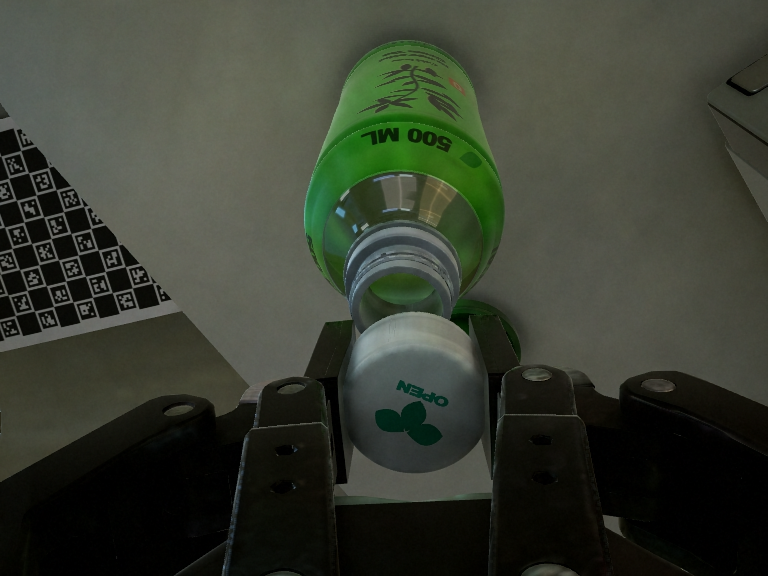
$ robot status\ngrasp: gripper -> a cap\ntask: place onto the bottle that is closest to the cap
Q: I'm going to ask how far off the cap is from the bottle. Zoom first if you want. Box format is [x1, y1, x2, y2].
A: [220, 180, 530, 490]
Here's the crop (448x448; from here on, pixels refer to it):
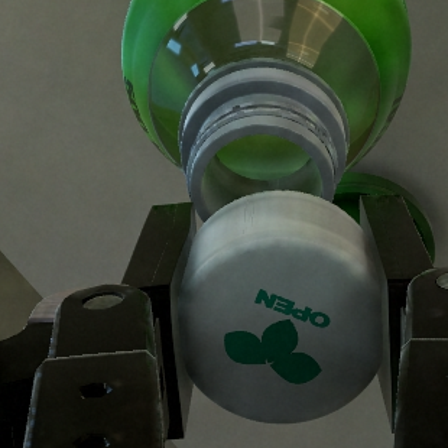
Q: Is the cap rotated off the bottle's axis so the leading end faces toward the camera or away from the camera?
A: away
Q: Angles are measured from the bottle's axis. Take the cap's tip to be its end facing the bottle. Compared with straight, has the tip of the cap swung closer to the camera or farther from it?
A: farther
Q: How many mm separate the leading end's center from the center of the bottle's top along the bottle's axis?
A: 26.7 mm
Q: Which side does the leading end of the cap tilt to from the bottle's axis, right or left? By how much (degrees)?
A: 0°
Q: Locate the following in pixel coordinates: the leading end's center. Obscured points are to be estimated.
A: (280, 279)
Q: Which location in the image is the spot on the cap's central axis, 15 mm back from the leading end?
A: (281, 327)
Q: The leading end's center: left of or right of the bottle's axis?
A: right
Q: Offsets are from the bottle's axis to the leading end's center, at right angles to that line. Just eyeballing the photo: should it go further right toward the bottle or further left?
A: It should go further left.
